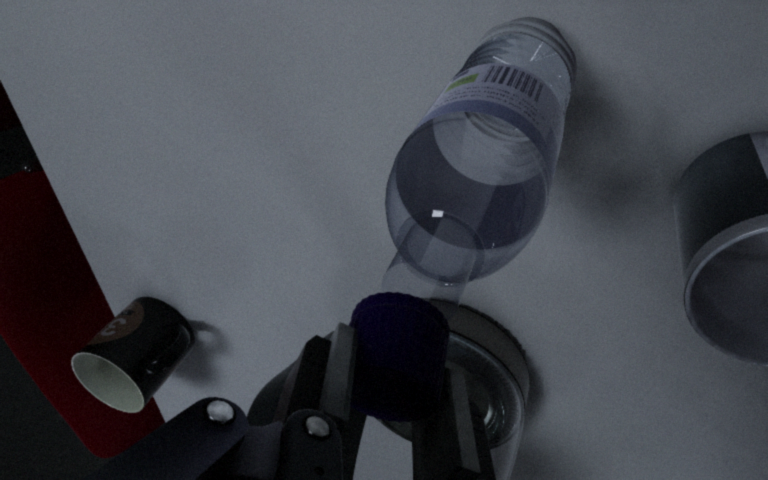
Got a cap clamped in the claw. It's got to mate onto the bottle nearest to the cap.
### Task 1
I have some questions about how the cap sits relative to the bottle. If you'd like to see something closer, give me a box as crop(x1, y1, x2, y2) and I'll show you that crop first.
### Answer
crop(270, 100, 610, 440)
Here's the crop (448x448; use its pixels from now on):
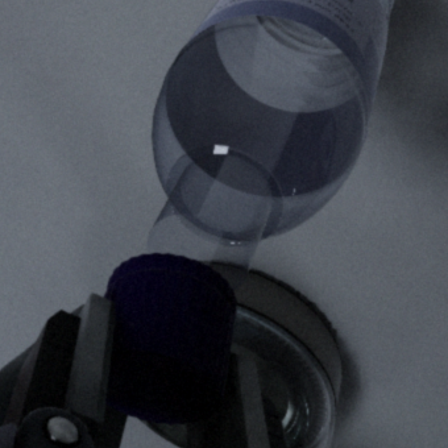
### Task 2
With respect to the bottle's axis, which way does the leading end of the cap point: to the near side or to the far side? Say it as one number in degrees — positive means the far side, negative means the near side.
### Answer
-6
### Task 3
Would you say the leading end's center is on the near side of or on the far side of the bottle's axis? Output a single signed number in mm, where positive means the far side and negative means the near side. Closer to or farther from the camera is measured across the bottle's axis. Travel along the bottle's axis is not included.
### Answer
5.7
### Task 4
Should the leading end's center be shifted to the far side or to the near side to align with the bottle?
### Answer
Near side
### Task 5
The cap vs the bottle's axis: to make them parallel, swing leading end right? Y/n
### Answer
Yes
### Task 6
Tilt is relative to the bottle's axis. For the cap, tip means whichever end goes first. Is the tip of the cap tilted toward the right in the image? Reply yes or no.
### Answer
no
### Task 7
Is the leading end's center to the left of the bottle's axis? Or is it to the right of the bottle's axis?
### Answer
Left
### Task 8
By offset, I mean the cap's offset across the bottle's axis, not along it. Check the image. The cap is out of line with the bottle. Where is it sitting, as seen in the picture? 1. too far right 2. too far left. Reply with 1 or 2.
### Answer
2
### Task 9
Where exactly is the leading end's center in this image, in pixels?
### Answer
(172, 293)
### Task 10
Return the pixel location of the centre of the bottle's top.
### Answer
(222, 199)
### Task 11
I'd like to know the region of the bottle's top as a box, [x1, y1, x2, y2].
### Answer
[165, 148, 283, 246]
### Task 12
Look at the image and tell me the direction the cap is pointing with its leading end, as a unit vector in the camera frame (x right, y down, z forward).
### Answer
[0.20, -0.70, 0.69]
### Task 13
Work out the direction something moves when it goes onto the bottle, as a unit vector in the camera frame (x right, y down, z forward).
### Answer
[0.34, -0.56, 0.76]
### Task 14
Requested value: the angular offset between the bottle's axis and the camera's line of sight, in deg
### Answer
39
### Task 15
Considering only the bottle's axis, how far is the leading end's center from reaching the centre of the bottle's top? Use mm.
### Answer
31.8 mm
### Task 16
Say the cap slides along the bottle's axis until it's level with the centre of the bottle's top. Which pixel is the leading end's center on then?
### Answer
(210, 212)
